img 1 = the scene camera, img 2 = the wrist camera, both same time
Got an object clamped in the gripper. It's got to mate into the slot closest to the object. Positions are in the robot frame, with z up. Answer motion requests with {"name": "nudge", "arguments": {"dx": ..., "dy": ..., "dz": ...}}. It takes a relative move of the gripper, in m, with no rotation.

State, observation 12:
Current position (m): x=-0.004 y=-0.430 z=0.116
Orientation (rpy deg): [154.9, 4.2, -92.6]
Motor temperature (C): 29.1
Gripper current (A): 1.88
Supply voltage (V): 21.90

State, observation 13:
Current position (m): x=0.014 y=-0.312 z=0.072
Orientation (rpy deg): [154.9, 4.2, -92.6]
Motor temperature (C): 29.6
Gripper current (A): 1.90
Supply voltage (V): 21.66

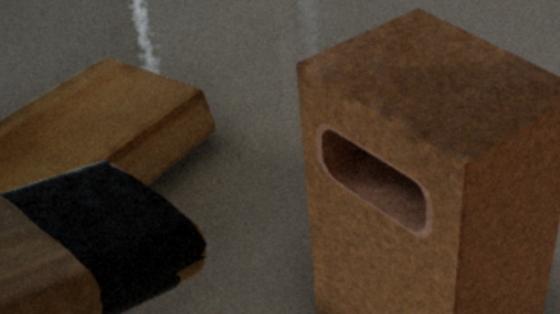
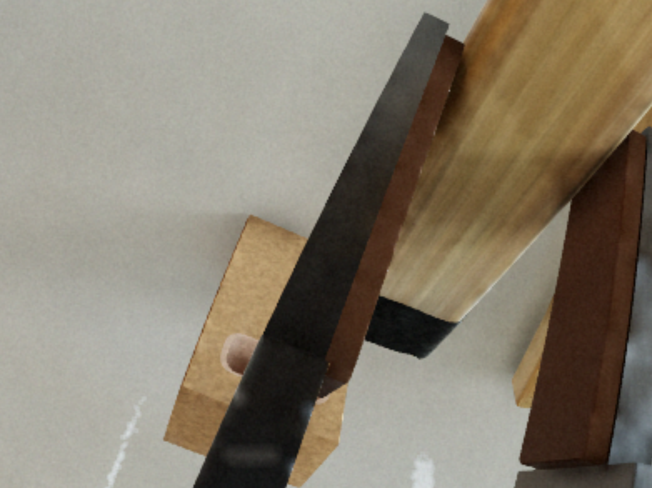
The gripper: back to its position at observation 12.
{"name": "nudge", "arguments": {"dx": -0.018, "dy": -0.118, "dz": 0.044}}
